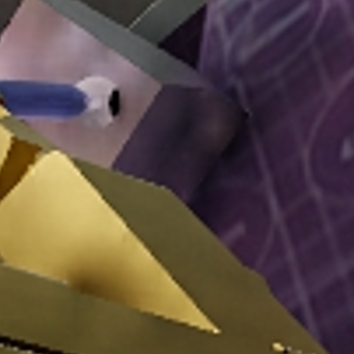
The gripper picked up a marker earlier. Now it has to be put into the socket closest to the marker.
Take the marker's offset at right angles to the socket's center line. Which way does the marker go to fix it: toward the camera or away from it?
Away from the camera, 1.6 mm.
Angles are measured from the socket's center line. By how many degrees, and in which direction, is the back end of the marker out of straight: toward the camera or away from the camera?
5.1°, away from the camera
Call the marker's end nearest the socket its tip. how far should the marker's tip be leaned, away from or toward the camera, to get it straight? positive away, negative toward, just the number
+5.1°
